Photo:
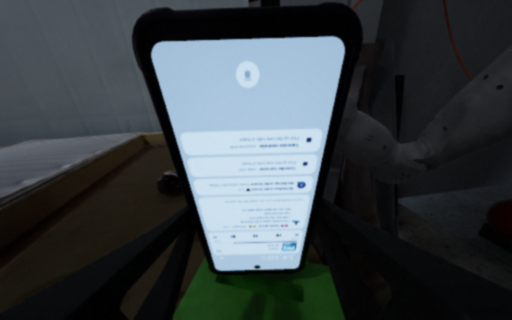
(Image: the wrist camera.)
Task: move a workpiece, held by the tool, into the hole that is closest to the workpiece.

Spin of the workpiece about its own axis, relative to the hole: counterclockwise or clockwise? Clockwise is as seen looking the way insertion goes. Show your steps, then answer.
Across its bottom, its midline runs from (220, 269) to (295, 267)
Matched to the hole, that would run from (222, 260) to (296, 277)
So it's rolled about 13° counterclockwise
Answer: counterclockwise
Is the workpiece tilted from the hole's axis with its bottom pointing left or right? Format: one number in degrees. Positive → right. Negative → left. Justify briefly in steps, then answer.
Bottom at (257, 268)
50 mm back along its center line: (255, 233)
If it were straight, that would be at (254, 226)
The difference has a component of 0.8 px right
At about 1.32 px/mm, that's 0.8 / 1.32 = 0.6 mm
Its top leans asin(0.6 / 50) = 1° that way, so its bottom points left
Answer: -1
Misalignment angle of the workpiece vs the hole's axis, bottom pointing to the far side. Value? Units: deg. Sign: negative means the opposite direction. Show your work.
Bottom at (257, 268)
50 mm back along its center line: (255, 233)
If it were straight, that would be at (254, 226)
The difference has a component of 7.4 px to the near side
At about 1.04 px/mm, that's 7.4 / 1.04 = 7.1 mm
Its top leans asin(7.1 / 50) = 8° that way, so its bottom points to the far side
Answer: 8
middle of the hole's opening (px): (258, 283)
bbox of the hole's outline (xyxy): [214, 268, 304, 302]
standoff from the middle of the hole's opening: 18.8 mm
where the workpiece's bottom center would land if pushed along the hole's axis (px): (258, 281)
